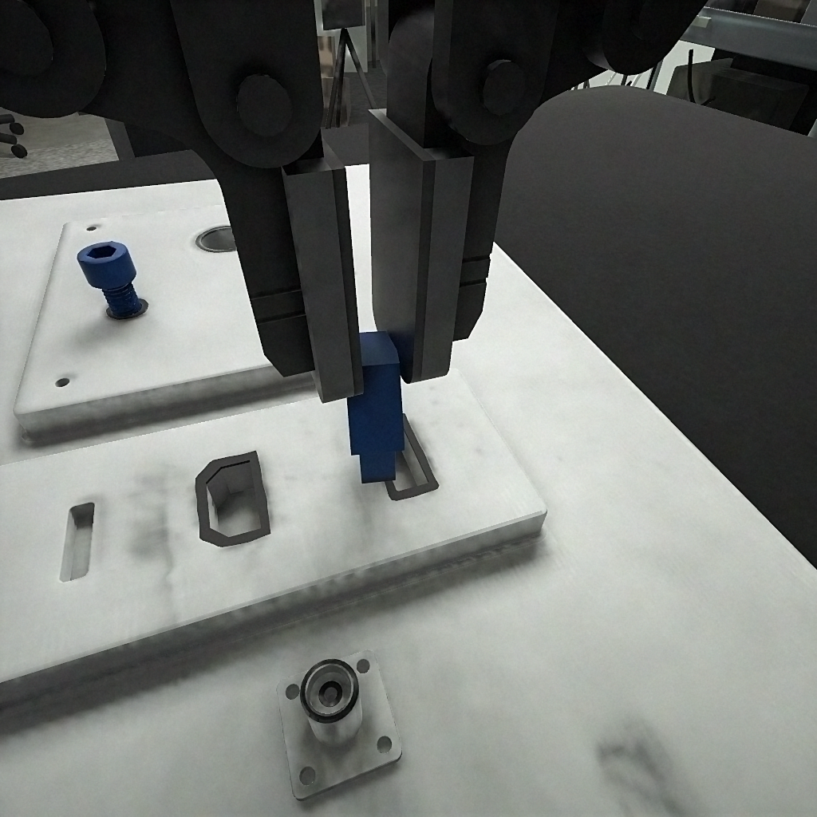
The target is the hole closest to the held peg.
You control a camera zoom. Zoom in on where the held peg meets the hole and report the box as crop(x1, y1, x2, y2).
crop(230, 270, 540, 580)
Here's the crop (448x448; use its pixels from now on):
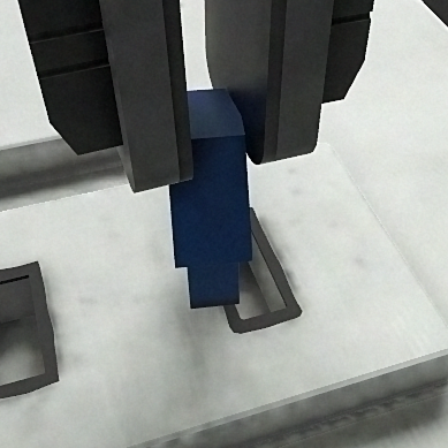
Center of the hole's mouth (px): [244, 266]
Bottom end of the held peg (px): [209, 256]
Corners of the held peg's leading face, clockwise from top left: [181, 214], [225, 210], [239, 303], [190, 308]
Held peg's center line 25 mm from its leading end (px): [202, 119]
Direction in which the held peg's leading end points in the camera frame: [-0.02, 0.72, 0.69]
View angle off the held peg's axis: 42 degrees
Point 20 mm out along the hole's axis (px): [246, 173]
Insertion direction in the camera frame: [-0.03, 0.71, 0.71]
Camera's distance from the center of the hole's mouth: 11.5 cm
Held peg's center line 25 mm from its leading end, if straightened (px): [204, 121]
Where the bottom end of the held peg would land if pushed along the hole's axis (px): [210, 289]
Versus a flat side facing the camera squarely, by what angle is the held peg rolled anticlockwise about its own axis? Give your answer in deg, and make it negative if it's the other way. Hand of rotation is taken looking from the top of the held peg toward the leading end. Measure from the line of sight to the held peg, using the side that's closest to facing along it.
3
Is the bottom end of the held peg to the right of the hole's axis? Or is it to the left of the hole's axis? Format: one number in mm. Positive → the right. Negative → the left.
-5
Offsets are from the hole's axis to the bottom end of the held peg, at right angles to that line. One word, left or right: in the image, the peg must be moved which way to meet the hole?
right
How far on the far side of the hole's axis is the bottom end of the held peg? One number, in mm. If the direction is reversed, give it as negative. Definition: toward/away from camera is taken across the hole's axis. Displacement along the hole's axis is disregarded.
-5
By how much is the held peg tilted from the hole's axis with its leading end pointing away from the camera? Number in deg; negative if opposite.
-1
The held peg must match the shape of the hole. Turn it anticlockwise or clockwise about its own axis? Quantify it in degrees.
Anticlockwise, 12 degrees
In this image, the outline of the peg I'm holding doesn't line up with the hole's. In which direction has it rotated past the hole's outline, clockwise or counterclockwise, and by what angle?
Clockwise, 12°.
